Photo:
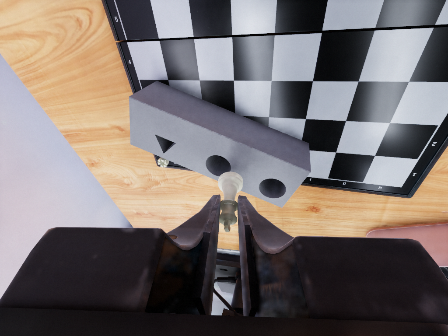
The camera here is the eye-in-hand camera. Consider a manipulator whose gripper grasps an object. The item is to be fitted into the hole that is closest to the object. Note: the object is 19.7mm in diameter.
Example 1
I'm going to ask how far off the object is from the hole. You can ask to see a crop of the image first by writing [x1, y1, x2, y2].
[170, 130, 300, 260]
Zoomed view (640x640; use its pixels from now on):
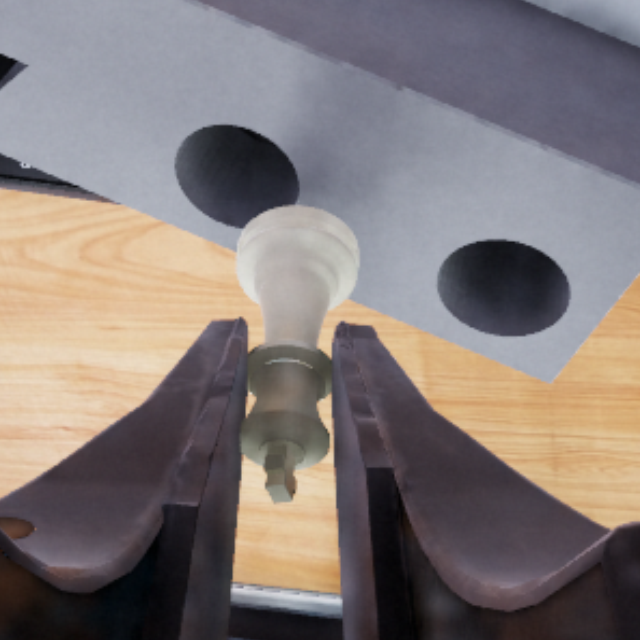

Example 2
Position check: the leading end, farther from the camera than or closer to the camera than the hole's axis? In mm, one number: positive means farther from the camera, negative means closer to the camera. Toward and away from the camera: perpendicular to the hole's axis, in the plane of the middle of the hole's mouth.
-6.6

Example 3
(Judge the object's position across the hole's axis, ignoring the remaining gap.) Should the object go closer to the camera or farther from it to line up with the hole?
Farther

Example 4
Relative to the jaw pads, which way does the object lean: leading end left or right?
Right

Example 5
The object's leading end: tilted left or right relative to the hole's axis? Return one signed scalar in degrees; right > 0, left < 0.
-11

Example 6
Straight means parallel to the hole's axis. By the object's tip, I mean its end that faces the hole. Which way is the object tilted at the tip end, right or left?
Left

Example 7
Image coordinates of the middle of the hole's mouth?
(236, 178)

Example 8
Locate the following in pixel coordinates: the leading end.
(298, 250)

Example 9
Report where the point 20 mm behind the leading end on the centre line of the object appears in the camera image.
(290, 342)

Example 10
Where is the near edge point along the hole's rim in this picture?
(254, 131)

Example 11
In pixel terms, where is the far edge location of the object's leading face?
(279, 290)

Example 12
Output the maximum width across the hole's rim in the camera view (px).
130

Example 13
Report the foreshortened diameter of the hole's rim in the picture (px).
97

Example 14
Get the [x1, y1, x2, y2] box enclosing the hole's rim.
[175, 124, 299, 229]

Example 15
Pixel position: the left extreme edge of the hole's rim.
(176, 152)

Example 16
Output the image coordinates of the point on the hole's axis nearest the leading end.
(205, 241)

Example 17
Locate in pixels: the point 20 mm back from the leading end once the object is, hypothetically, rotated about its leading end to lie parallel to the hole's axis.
(264, 338)

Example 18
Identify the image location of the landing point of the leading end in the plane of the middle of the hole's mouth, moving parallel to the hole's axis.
(322, 185)
